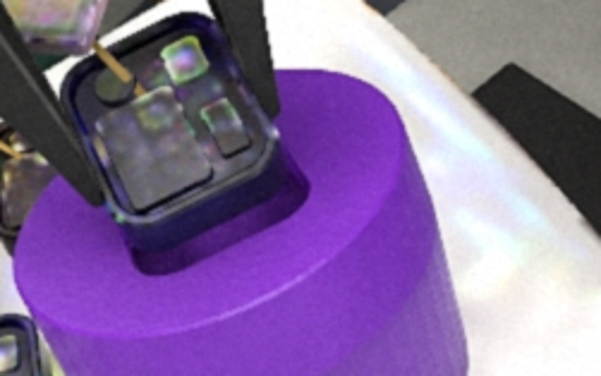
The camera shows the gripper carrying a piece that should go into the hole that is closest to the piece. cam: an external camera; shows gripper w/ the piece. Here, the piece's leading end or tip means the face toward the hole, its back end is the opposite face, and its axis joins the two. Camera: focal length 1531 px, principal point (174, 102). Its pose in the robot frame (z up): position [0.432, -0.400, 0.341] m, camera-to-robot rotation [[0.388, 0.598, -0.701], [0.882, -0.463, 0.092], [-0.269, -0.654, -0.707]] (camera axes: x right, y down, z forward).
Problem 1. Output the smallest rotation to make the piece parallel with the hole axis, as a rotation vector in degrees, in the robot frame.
[-3, -26, -1]
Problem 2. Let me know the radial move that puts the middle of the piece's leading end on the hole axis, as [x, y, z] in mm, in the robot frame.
[0.2, 0.3, 0.1]
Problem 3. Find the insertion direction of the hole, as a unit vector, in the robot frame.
[0.29, 0.00, -0.96]
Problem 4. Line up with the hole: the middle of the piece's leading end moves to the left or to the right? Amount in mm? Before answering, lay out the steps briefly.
Leading end at (179, 143), hole at (202, 189)
Gap along the axis ≈ 13.5 mm
Pushed straight in, it lands at (201, 189)
Its miss has a component of 1.5 px to the left
Scale that way ≈ 4.37 px/mm
Offset = 1.5 / 4.37 = 0.3 mm
Final answer: 0.3 mm right
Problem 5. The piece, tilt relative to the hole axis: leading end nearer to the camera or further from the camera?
further
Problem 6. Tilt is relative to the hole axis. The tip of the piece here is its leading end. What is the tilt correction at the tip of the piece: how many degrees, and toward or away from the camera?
26° toward the camera
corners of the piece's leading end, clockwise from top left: (64, 104), (217, 27), (304, 185), (138, 268)
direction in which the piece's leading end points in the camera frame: [0.26, 0.53, 0.81]
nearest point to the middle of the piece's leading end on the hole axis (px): (180, 142)
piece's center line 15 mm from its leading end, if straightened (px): (154, 89)
